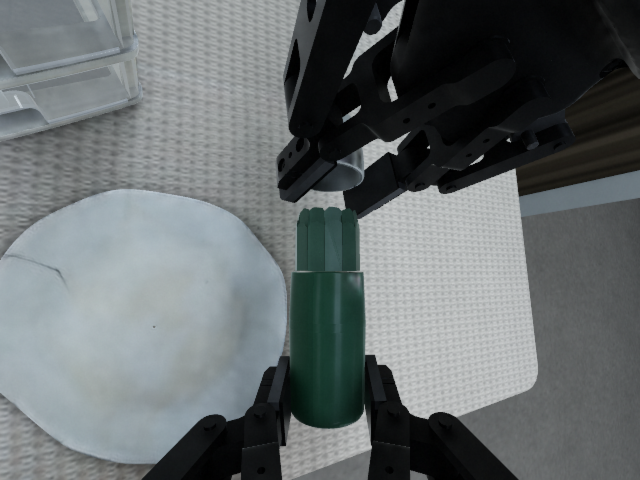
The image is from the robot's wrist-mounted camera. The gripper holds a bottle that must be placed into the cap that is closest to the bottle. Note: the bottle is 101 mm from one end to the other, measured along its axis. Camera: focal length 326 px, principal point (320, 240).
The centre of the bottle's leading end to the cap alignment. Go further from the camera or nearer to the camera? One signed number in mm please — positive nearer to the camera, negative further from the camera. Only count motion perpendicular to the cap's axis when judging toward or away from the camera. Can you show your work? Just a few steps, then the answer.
Leading end at (327, 211), cap at (328, 178)
Gap along the axis ≈ 19.4 mm
Pushed straight in, it lands at (327, 176)
Its miss has a component of 1.6 px nearer to the camera
Scale that way ≈ 0.8 px/mm
Offset = 1.6 / 0.8 = 2.0 mm
=> -2.0
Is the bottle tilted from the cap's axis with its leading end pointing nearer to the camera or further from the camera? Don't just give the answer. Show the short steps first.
If it were straight, the bottle would be seen about 71° from end-on
It's seen about 80° from end-on
Its tail end leans 80 - 71 = 9° further from the camera, so its leading end points nearer to the camera
=> Nearer
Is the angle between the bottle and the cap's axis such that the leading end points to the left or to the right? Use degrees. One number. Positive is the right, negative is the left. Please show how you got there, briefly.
Leading end at (327, 211)
50 mm back along its center line: (327, 308)
If it were straight, that would be at (326, 309)
The difference has a component of 1.0 px to the right
At about 2.02 px/mm, that's 1.0 / 2.02 = 0.5 mm
Its tail end leans asin(0.5 / 50) = 1° that way, so its leading end points to the left
=> -1
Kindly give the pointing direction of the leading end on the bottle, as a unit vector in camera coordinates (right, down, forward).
[0.00, -1.00, 0.08]
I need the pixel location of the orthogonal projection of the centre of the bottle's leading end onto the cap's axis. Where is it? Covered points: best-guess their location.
(327, 212)
